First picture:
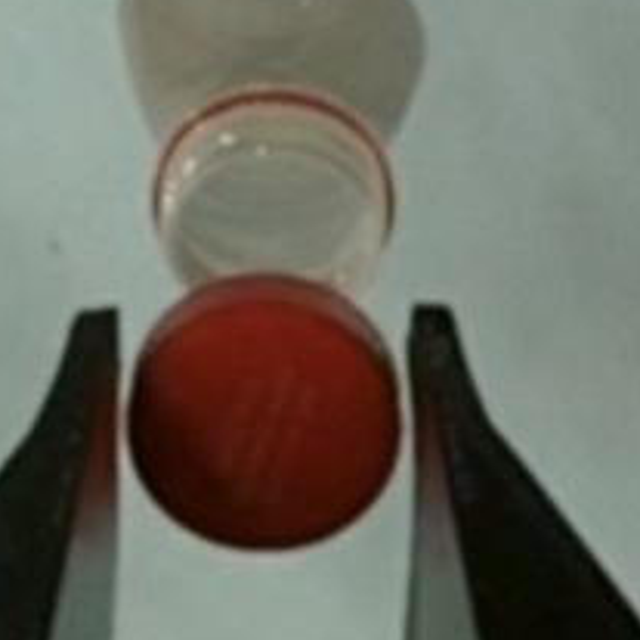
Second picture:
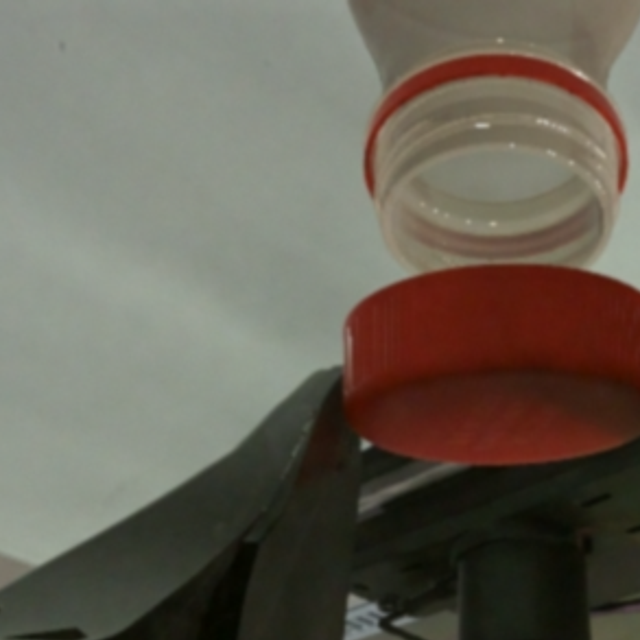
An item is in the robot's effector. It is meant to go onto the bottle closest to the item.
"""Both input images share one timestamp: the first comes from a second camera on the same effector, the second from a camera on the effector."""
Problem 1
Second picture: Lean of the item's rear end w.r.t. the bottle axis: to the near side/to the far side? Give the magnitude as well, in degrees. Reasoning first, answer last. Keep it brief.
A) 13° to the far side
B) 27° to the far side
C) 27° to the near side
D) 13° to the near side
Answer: Leading end at (503, 333)
10 mm back along its center line: (505, 408)
If it were straight, that would be at (504, 400)
The difference has a component of 10.2 px to the far side
At about 4.39 px/mm, that's 10.2 / 4.39 = 2.3 mm
Its rear end leans asin(2.3 / 10) = 13° that way, so its leading end points to the near side
So: A
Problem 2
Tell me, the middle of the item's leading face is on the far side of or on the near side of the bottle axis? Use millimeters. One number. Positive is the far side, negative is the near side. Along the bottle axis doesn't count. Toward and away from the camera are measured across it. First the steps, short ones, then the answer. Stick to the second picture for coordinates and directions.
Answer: The second picture: leading end at (503, 333), bottle at (497, 228)
The first picture: leading end at (264, 400), bottle at (272, 244)
Let g be the gap along the axis, d the offset away from the second picture's camera, and s the offset to the right in the second picture
s ≈ 0.6 mm
In the second picture it looks 13.1 mm out along the axis: 0.75 g + 0.66 d = 13.1
In the first picture it looks 22.7 mm out along the axis: 0.54 g - 0.84 d - 0.01 s = 22.7
Solving: g = 26.3 mm, d = -10.1 mm
So: -10.1
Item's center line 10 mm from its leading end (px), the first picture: (263, 431)
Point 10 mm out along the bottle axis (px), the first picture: (271, 280)
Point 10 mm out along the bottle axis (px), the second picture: (497, 282)
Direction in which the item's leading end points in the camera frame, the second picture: [-0.03, -0.94, 0.34]
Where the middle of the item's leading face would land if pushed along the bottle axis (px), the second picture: (500, 180)
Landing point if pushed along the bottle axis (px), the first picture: (267, 297)
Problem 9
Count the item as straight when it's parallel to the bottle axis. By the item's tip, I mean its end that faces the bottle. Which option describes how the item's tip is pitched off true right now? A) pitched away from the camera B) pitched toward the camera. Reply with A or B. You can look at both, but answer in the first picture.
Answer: A
